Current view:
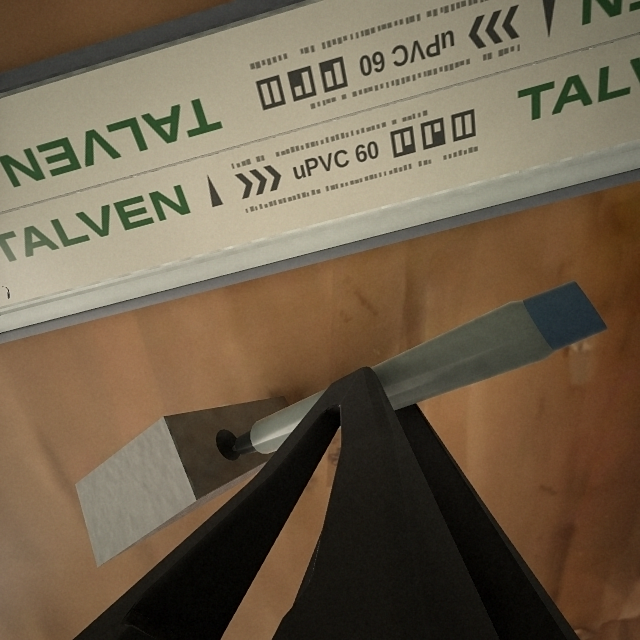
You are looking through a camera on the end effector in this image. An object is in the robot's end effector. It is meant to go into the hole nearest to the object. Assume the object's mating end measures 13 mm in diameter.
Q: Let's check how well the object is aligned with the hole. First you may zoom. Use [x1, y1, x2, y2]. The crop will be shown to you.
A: [190, 380, 320, 510]
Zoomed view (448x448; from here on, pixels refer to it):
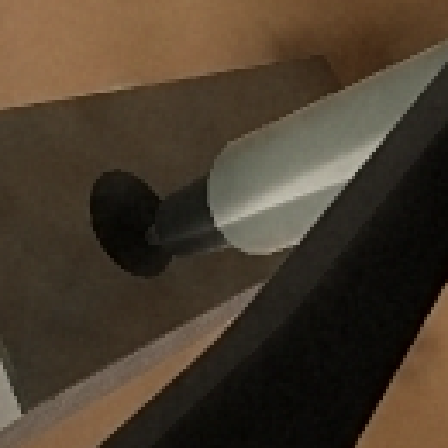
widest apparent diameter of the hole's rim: 115 px
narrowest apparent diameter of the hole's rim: 73 px
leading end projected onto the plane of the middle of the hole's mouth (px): (142,242)
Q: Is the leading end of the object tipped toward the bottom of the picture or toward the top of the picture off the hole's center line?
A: up
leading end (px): (150,236)
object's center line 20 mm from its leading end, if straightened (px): (267,155)
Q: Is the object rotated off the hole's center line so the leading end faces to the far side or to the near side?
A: far side
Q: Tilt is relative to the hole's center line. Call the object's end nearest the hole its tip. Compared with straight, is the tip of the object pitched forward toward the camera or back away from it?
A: The tip is pitched back away from the camera.
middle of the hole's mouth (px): (132,222)
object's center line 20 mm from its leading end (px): (237,201)
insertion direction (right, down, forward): [-0.79, 0.59, 0.18]
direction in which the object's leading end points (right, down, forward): [-0.68, 0.45, 0.58]
